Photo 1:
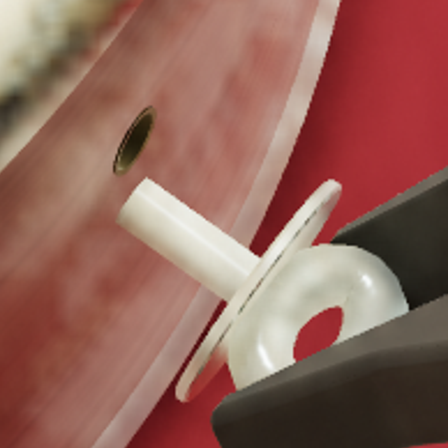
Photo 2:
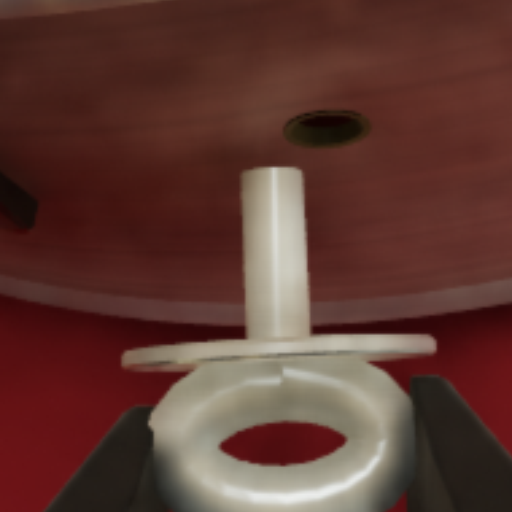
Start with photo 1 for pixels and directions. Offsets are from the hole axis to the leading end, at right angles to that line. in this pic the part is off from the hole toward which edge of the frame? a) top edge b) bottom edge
b

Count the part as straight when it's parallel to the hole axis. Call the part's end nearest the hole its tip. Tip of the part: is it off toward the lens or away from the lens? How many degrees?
Toward the lens, 9°

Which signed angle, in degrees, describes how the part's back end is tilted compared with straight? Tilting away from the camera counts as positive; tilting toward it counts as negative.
+9°

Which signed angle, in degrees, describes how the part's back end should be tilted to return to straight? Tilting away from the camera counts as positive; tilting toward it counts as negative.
-9°

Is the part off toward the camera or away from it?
toward

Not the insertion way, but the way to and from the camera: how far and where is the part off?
1.6 mm too close to the camera

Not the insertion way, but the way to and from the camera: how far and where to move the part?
1.6 mm farther from the camera

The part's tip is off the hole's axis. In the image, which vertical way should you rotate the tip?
Down
